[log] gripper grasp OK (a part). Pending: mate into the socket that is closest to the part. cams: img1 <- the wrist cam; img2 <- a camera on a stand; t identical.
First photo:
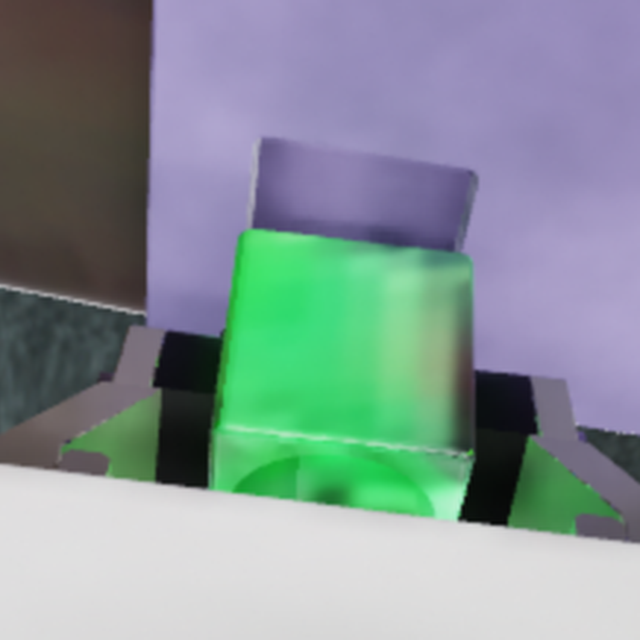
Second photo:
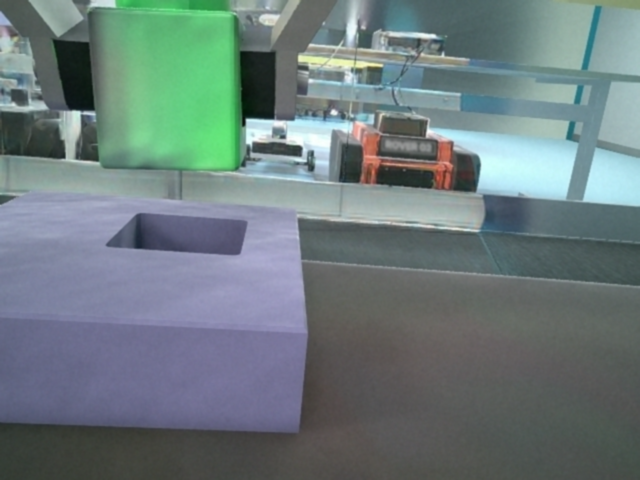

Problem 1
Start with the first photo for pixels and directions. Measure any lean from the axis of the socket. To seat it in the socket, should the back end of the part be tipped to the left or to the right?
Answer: left

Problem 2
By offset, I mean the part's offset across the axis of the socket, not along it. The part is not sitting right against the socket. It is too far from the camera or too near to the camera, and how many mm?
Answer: Too near to the camera, by 4 mm.

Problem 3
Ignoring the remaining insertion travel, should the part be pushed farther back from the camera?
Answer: Yes.
